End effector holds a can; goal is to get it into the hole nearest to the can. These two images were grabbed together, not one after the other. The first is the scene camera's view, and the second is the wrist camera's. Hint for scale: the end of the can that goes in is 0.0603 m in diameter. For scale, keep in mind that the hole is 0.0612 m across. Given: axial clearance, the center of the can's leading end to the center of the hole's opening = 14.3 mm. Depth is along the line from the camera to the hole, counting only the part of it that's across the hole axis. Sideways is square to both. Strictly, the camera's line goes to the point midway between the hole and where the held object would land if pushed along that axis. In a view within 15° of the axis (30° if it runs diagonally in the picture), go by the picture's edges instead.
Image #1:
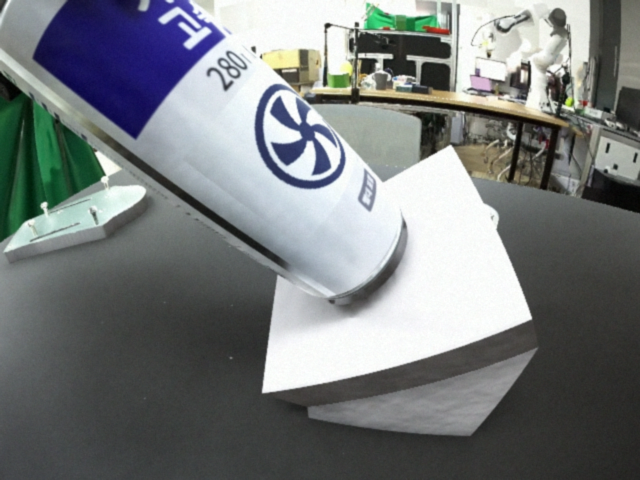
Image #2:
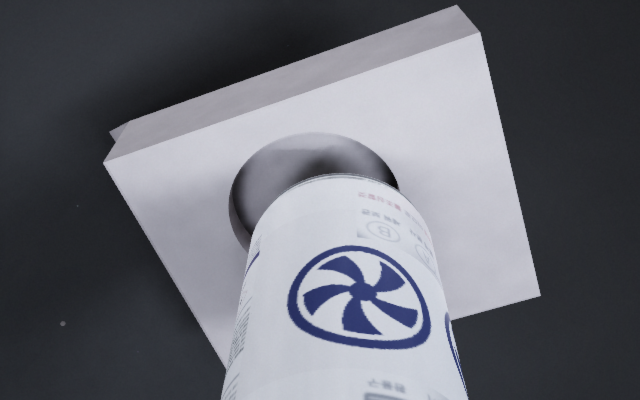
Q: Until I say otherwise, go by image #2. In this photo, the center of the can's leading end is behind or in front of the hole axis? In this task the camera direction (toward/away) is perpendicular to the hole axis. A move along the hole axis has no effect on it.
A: behind

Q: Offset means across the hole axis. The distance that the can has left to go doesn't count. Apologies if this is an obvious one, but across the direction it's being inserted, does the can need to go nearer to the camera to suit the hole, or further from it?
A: nearer

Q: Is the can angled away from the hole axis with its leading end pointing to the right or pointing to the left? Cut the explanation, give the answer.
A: right

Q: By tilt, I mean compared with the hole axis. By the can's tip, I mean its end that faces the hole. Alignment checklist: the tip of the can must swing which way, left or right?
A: left

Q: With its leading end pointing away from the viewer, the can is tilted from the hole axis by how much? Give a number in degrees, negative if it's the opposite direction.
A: -1
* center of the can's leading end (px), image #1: [349, 243]
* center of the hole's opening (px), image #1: [355, 251]
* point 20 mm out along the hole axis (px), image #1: [332, 229]
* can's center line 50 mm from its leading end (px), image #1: [271, 177]
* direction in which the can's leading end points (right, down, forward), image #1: [0.66, 0.52, 0.54]
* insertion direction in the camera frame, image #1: [0.64, 0.54, 0.55]
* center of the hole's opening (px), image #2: [315, 211]
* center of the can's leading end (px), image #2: [340, 247]
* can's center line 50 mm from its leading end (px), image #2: [342, 355]
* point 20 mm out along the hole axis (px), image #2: [315, 243]
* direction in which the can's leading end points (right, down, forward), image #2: [0.02, -0.52, 0.85]
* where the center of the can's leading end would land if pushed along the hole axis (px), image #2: [339, 224]
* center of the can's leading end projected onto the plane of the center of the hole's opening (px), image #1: [366, 258]
